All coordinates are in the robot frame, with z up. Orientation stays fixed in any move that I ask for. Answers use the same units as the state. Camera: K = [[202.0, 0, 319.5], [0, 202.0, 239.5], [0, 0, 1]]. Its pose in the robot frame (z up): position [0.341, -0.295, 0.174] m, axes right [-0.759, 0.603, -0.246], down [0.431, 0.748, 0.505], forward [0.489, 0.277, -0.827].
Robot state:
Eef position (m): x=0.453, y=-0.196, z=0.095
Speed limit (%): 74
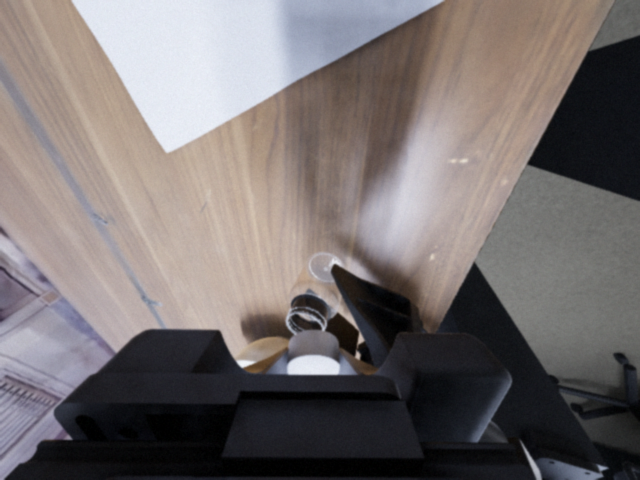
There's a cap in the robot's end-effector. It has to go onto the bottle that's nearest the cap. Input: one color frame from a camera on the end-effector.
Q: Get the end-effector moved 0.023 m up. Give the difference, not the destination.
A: x=0.000, y=0.000, z=0.023
